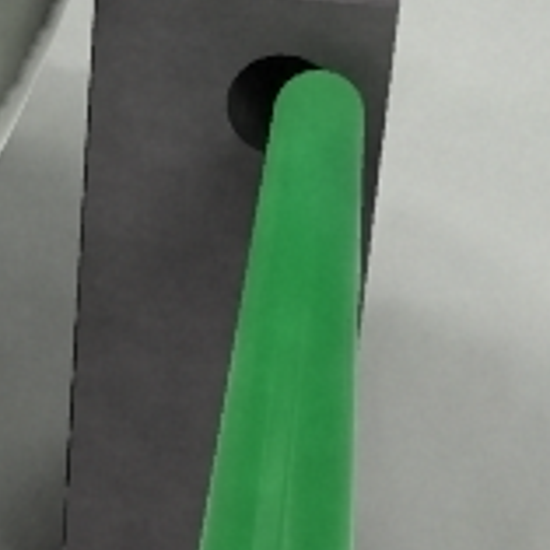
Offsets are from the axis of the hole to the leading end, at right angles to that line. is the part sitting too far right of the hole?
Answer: yes
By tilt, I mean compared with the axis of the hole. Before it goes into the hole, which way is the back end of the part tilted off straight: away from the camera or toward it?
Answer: The back end is tilted 2.7° toward the camera.
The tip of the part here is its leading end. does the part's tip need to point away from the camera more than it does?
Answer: no
